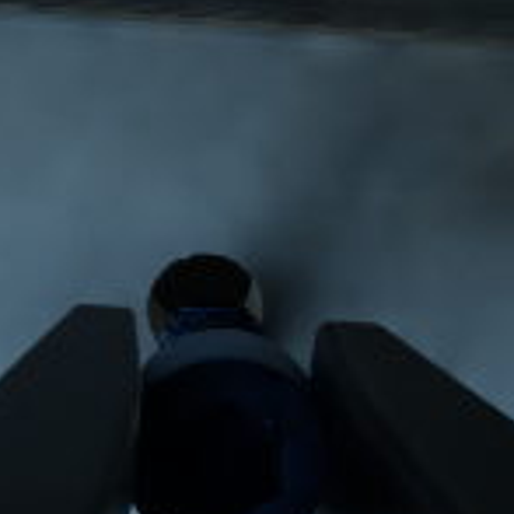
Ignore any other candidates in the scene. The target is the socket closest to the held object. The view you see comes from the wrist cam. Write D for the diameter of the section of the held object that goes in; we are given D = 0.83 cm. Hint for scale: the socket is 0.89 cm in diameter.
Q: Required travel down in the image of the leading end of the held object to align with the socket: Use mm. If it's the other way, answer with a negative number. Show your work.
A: Leading end at (212, 347), socket at (205, 309)
Gap along the axis ≈ 2.3 mm
Pushed straight in, it lands at (211, 340)
Its miss has a component of 30.9 px down in the image
Scale that way ≈ 12.31 px/mm
Offset = 30.9 / 12.31 = 2.5 mm
Final answer: -2.5

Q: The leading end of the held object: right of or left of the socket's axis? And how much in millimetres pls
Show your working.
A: Leading end at (212, 347), socket at (205, 309)
Gap along the axis ≈ 2.3 mm
Pushed straight in, it lands at (211, 340)
Its miss has a component of 6.4 px right
Scale that way ≈ 12.51 px/mm
Offset = 6.4 / 12.51 = 0.5 mm
Final answer: right, 0.5 mm
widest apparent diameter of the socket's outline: 113 px
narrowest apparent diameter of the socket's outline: 110 px
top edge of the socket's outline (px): (205, 253)
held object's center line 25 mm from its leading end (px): (224, 444)
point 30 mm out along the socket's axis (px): (217, 412)
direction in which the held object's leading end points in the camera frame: [0.04, -0.08, 1.00]
